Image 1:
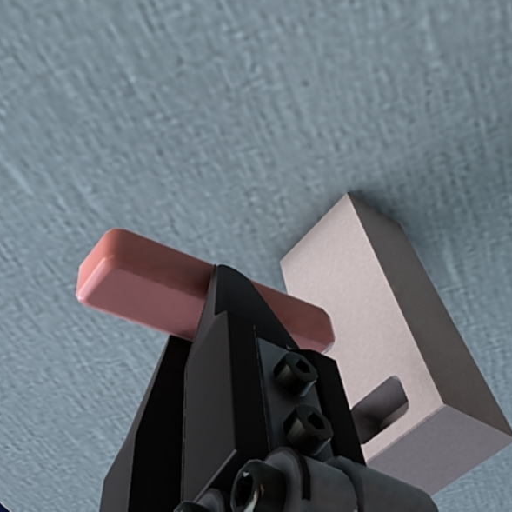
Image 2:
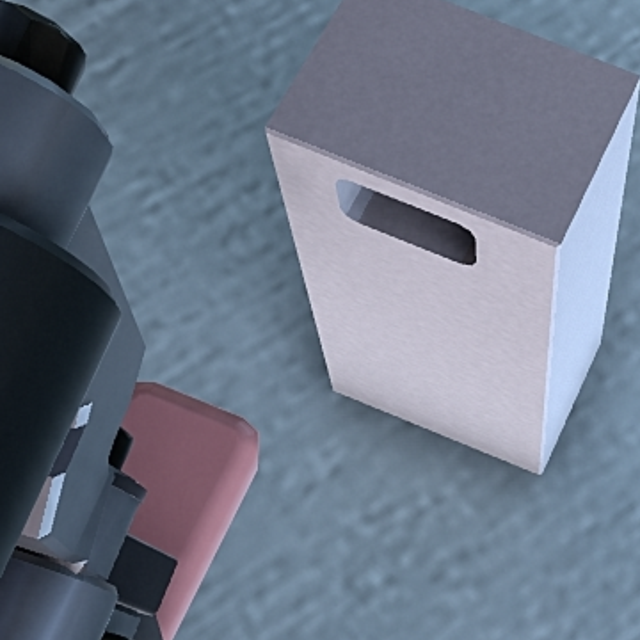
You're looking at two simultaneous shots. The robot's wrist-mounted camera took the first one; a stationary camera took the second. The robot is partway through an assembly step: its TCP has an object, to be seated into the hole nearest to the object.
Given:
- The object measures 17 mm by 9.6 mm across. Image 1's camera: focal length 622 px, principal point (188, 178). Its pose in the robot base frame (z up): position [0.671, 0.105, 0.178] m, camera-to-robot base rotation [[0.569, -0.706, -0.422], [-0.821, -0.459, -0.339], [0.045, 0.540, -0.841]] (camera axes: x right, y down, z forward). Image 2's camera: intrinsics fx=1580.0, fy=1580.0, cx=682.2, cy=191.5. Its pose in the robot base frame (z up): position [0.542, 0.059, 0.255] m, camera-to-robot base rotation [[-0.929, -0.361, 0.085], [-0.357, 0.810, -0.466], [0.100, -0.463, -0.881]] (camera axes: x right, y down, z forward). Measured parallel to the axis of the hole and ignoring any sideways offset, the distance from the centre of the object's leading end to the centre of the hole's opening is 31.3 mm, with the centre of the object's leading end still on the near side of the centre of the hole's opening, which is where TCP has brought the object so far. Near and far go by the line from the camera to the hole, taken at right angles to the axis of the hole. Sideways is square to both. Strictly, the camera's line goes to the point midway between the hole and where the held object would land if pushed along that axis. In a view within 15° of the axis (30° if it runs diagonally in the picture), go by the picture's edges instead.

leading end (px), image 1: (314, 345)
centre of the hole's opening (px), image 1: (377, 409)
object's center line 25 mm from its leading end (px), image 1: (225, 312)
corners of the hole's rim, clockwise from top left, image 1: (347, 410), (396, 371), (411, 408), (358, 448)
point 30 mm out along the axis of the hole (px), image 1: (288, 368)
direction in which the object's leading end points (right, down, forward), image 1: [0.84, 0.39, 0.37]
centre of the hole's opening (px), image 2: (406, 223)
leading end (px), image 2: (200, 408)
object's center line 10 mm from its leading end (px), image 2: (158, 487)
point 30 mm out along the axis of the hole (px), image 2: (291, 437)
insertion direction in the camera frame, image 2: [0.36, -0.81, 0.47]
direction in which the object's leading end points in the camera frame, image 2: [0.30, -0.79, 0.53]
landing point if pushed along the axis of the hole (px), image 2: (327, 186)
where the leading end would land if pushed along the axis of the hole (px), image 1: (409, 391)
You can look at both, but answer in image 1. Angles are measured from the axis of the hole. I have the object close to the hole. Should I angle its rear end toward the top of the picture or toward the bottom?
Top
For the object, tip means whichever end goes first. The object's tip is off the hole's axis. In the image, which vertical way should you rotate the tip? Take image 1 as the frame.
Down
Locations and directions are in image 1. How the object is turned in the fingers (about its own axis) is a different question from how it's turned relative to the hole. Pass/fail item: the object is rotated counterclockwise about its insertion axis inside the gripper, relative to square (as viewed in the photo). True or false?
False
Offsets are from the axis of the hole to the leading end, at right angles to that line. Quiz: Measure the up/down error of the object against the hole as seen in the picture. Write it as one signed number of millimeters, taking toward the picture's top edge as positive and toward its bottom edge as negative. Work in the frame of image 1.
+7 mm
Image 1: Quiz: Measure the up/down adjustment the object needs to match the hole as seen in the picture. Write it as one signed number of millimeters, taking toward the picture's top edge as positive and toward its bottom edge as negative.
-7 mm
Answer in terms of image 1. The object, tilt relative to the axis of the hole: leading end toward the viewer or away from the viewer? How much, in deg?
1° away
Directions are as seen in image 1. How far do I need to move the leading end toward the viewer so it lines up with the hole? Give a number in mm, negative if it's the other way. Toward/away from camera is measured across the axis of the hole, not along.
-8
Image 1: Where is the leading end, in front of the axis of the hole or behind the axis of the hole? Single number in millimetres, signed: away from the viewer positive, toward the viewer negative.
-8
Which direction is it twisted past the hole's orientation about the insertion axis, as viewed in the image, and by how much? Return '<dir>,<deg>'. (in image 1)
clockwise,7
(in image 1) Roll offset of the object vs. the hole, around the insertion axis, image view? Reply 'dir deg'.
cw 7
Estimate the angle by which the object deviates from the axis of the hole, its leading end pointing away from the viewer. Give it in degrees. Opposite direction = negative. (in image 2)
5
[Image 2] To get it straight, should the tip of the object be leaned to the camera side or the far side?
Lean it 5° to the camera side.
